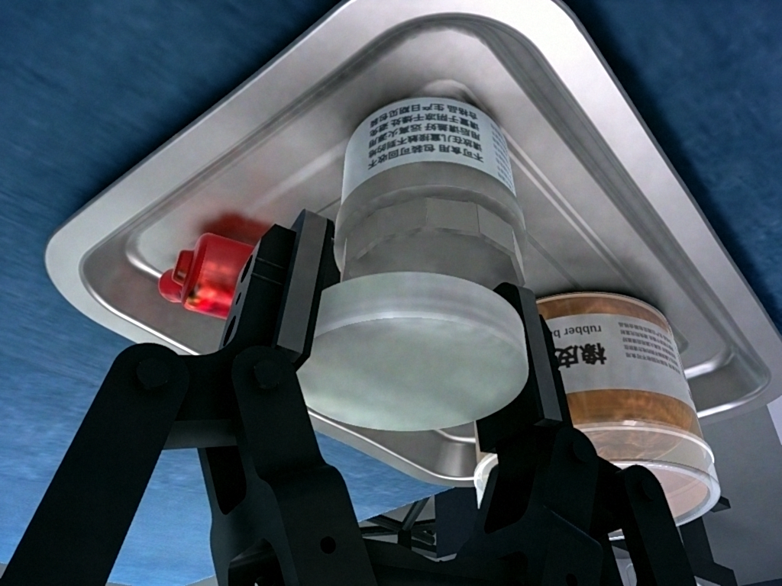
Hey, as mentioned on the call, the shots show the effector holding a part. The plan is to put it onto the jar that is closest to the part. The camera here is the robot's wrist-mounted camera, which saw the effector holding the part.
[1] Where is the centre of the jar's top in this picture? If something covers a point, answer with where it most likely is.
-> (431, 288)
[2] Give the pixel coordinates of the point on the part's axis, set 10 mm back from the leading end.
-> (406, 379)
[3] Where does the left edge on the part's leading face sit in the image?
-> (291, 342)
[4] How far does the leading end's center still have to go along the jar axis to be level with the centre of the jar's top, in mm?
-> 19.4 mm
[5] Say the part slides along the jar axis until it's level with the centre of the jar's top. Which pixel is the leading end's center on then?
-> (405, 272)
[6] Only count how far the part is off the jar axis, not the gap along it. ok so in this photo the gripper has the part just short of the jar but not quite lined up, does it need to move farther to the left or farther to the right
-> farther to the right
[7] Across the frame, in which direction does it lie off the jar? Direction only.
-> left
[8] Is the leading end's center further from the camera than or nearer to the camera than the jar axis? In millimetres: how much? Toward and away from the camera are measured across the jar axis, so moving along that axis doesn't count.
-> Nearer, 6.7 mm
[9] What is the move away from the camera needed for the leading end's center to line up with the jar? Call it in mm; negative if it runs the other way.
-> 6.7
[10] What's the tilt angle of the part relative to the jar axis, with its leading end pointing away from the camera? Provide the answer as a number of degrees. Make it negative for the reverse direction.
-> -1
